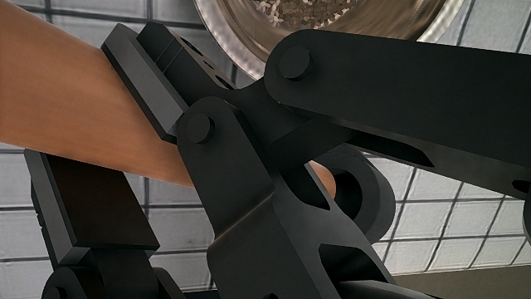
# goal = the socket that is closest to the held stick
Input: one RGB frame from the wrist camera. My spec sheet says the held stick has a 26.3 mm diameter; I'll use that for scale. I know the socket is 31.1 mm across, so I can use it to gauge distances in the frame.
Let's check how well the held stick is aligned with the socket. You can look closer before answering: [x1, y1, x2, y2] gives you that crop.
[240, 130, 400, 290]
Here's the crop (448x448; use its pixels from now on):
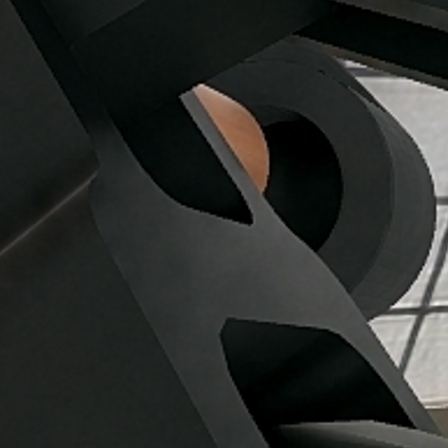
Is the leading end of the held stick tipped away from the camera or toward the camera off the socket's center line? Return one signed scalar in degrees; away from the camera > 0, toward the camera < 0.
0
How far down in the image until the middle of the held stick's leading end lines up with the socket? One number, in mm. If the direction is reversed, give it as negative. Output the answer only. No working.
0.2
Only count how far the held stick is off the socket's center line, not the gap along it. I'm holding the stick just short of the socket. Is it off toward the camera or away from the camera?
It's off away from the camera.
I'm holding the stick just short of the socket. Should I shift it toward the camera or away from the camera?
I should shift it toward the camera.
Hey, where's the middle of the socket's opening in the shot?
(259, 189)
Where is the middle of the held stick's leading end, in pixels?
(203, 167)
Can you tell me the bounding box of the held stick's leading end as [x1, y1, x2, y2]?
[139, 96, 272, 240]
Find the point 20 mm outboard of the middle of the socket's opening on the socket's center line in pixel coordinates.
(214, 172)
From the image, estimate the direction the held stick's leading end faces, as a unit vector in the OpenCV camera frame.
[0.52, 0.24, 0.82]
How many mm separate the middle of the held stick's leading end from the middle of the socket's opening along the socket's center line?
8.1 mm
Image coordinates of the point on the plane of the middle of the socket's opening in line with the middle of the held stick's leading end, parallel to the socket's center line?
(221, 174)
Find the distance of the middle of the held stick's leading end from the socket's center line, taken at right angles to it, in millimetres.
8.0 mm
